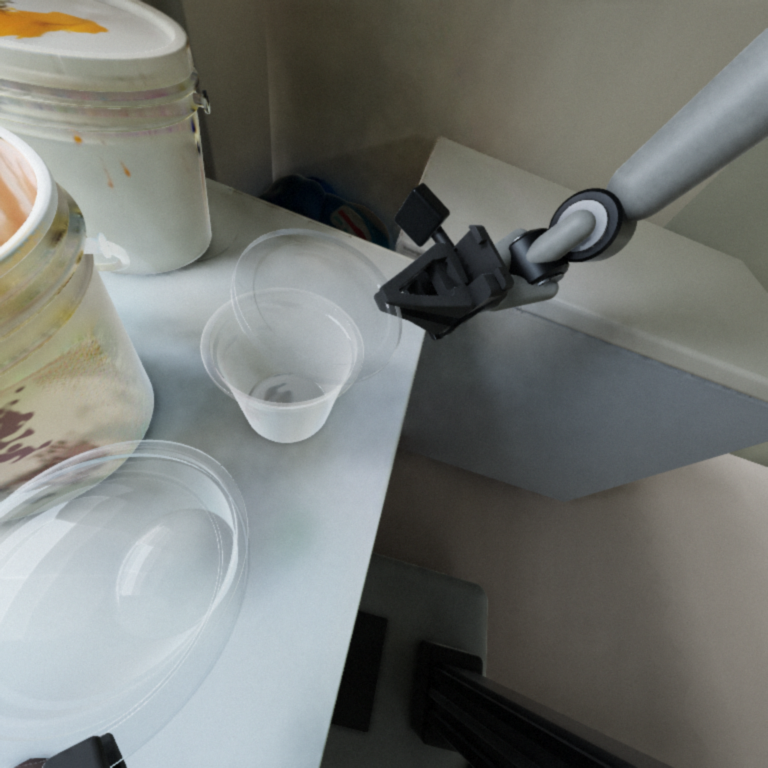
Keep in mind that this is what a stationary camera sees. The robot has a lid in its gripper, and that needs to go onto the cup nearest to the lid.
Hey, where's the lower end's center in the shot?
[326, 305]
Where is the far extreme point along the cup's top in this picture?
[293, 287]
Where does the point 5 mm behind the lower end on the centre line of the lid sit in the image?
[328, 301]
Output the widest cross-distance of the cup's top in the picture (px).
164 px
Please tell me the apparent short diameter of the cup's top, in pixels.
123 px
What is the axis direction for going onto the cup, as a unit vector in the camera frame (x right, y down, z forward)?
[-0.25, 0.53, 0.81]
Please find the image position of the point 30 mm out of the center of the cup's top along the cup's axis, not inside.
[288, 313]
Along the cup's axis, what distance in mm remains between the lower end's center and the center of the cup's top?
29.6 mm
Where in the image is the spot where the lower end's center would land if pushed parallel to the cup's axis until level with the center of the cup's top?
[322, 331]
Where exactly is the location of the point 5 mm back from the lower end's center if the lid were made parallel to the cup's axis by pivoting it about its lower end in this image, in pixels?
[326, 299]
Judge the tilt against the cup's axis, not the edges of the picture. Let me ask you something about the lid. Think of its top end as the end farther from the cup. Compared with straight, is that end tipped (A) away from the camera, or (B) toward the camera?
B
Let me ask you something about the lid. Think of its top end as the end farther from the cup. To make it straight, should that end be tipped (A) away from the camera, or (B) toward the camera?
A
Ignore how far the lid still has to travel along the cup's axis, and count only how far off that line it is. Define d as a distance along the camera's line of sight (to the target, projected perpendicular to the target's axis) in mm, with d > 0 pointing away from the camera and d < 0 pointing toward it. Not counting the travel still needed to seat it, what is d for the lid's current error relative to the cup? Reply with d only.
12.7
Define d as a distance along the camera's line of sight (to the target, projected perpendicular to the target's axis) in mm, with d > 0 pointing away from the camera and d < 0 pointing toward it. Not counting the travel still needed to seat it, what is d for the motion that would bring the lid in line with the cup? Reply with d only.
-12.7
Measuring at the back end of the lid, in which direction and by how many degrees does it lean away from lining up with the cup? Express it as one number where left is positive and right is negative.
-13.9°
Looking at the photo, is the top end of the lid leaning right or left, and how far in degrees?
Right, 13.9°
